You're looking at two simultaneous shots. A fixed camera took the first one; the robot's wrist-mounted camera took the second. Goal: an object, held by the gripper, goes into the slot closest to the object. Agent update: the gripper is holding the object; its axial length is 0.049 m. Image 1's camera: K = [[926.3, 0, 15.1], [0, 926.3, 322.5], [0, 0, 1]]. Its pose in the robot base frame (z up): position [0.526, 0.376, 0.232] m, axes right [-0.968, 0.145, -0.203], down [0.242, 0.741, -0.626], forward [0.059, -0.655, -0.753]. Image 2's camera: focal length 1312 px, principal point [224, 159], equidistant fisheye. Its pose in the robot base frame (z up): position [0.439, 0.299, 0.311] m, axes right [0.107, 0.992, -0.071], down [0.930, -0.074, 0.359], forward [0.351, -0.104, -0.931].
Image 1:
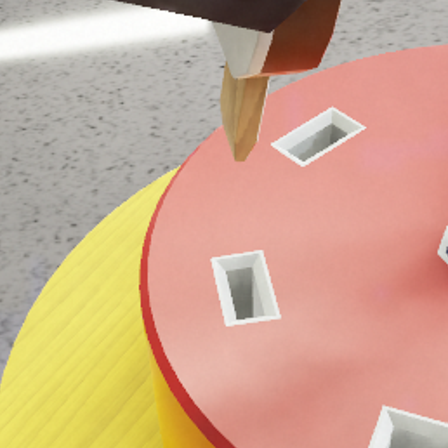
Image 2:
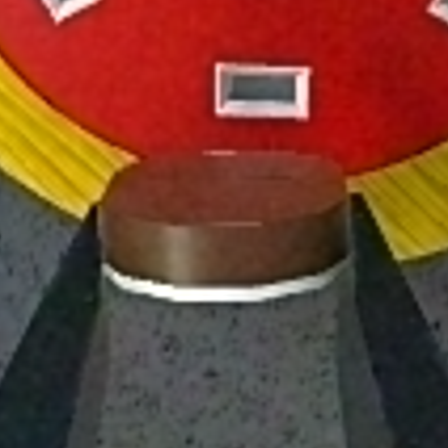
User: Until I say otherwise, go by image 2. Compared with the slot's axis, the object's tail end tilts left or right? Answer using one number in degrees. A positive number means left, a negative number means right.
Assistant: 0
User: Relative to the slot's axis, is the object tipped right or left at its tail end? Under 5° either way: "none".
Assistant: none
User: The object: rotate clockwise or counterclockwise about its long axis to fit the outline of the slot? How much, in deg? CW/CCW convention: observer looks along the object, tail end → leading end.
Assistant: 3° clockwise
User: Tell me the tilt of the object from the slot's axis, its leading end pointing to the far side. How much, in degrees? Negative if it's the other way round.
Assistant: 9
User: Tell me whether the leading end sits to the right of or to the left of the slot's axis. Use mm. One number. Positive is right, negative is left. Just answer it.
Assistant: -2.0
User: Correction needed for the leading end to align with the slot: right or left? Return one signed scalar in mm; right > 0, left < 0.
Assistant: 2.0
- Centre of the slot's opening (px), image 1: [244, 287]
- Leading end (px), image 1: [234, 144]
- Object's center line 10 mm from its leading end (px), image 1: [244, 82]
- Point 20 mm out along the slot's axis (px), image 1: [242, 191]
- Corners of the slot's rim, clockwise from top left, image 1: [218, 262], [256, 256], [272, 313], [231, 319]
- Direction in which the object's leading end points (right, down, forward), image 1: [0.05, 0.62, 0.78]
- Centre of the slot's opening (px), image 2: [261, 91]
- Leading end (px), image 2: [236, 156]
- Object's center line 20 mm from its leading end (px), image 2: [231, 192]
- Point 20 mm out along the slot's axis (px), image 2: [255, 136]
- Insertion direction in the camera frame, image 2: [0.07, -0.36, 0.93]
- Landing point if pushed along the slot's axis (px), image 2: [247, 94]
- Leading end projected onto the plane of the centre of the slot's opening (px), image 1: [238, 277]
